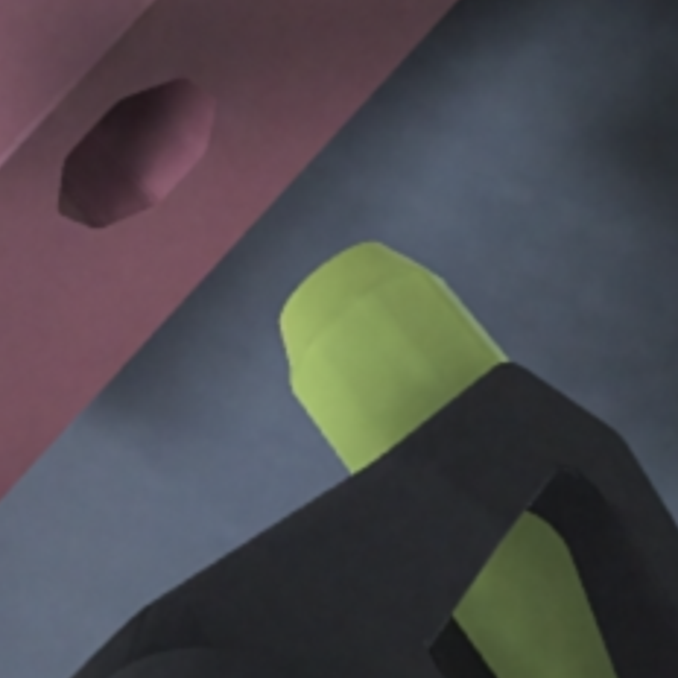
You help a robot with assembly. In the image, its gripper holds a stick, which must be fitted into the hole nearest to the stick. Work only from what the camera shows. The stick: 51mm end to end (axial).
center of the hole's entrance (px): [139, 154]
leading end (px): [331, 285]
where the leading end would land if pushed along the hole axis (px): [220, 166]
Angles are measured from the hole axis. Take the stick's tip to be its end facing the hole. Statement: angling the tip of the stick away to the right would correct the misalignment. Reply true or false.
false
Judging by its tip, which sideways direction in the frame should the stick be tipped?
Left
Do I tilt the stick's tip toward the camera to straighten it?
No.
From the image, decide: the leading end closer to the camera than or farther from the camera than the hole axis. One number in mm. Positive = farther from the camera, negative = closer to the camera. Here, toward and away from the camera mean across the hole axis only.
13.1
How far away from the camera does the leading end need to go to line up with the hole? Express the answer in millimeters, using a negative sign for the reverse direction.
-13.1
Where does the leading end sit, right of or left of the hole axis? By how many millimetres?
5.6 mm right
